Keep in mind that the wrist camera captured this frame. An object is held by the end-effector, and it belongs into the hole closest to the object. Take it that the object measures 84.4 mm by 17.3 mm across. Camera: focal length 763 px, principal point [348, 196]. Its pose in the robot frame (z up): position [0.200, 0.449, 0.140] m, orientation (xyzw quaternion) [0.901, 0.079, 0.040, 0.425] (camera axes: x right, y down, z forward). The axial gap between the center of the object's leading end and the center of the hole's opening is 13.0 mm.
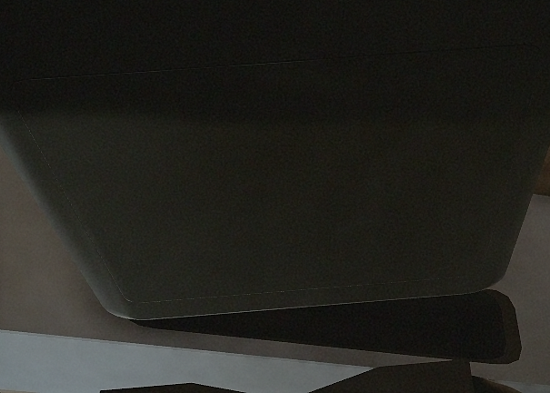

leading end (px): [306, 278]
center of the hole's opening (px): [331, 306]
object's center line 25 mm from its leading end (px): [299, 218]
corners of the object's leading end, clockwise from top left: [133, 262], [472, 236], [484, 295], [128, 324]
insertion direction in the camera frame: [-0.23, 0.62, 0.75]
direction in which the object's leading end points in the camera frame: [0.01, 0.55, 0.83]
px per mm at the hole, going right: 4.3
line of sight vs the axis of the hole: 33.2°
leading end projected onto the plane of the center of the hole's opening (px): [295, 309]
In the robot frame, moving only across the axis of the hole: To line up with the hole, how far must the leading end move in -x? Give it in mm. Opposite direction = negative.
-8.5
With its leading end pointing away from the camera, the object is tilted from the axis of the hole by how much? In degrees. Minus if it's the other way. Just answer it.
9.6
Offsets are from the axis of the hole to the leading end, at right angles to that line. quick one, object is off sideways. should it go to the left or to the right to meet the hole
to the right
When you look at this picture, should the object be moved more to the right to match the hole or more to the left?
right
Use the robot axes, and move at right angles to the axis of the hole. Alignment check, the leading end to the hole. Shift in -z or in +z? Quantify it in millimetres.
1.8 mm -z
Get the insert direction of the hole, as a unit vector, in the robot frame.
[-0.05, -1.00, 0.00]
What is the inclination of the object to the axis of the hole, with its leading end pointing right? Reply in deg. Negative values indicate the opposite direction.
11.4
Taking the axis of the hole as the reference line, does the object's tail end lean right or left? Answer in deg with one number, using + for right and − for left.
-11.4
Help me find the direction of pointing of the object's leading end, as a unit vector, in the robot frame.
[0.18, -0.98, -0.10]
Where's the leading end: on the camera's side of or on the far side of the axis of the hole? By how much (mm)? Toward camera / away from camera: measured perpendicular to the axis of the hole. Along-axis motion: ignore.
4.1 mm to the camera's side
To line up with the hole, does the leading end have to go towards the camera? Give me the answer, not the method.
no
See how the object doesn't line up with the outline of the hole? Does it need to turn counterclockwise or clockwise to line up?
clockwise
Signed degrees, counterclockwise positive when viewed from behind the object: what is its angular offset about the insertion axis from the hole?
+5.0
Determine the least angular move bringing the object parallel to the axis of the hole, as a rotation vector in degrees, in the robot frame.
[-6, 0, -14]
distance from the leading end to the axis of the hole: 8.7 mm
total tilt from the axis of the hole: 14.9°
